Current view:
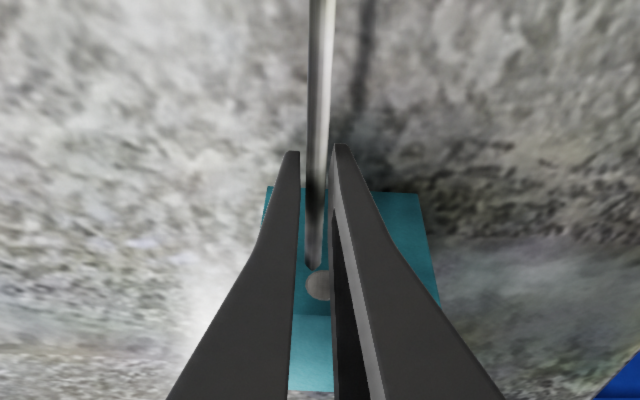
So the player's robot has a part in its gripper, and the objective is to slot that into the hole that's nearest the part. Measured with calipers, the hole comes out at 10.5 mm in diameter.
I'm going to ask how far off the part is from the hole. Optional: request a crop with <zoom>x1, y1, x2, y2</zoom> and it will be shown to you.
<zoom>250, 180, 390, 320</zoom>
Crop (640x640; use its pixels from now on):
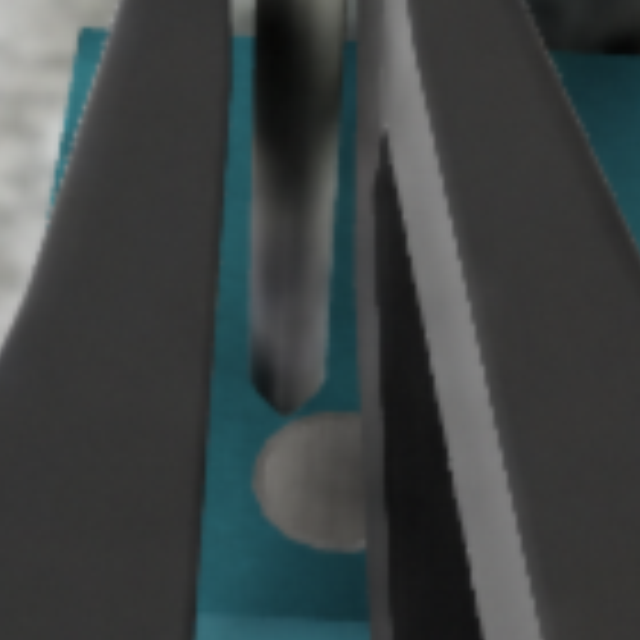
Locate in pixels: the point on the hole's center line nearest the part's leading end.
(343, 431)
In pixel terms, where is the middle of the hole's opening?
(339, 479)
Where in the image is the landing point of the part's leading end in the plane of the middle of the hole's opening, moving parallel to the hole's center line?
(282, 459)
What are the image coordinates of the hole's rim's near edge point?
(336, 543)
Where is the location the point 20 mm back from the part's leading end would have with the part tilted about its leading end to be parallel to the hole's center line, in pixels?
(296, 202)
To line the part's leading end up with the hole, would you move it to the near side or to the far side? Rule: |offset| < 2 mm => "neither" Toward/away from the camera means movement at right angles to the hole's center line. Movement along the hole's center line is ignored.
neither
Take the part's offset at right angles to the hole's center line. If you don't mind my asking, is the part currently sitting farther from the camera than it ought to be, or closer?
farther
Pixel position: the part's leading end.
(285, 411)
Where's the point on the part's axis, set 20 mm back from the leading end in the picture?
(291, 233)
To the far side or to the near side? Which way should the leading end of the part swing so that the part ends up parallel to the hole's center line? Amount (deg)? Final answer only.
near side, 7.4°
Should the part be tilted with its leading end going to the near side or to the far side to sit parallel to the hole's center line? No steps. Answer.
near side
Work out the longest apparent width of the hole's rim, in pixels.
153 px
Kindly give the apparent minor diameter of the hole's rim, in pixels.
121 px
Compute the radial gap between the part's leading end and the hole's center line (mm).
4.3 mm
